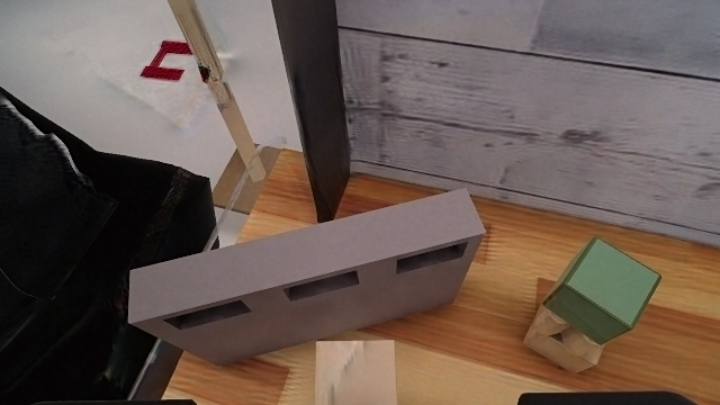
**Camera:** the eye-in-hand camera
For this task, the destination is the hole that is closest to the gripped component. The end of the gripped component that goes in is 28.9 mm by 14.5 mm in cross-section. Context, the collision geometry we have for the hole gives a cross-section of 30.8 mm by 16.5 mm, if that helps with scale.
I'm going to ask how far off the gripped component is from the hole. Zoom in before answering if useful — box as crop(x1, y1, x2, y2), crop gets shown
crop(220, 195, 430, 405)
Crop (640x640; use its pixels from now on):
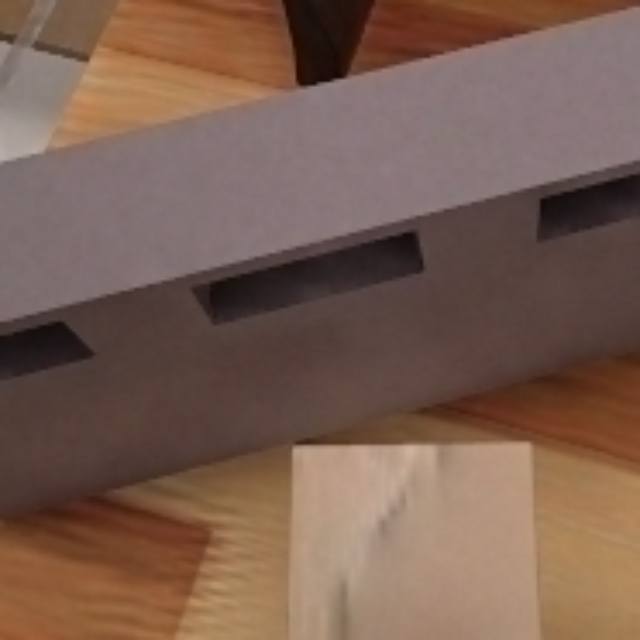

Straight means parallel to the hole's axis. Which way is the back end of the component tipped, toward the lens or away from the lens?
Away from the lens

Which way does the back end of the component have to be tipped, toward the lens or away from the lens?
Toward the lens
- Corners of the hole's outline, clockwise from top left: (189, 287), (417, 229), (424, 271), (214, 325)

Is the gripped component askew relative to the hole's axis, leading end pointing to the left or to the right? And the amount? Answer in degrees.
Right, 13°

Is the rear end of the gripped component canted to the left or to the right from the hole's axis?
Left
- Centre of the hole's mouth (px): (312, 279)
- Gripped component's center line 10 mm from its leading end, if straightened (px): (432, 533)
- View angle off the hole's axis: 69°
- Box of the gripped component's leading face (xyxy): [291, 440, 532, 460]
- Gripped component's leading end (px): (413, 450)
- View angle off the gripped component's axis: 82°
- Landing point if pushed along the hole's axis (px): (366, 256)
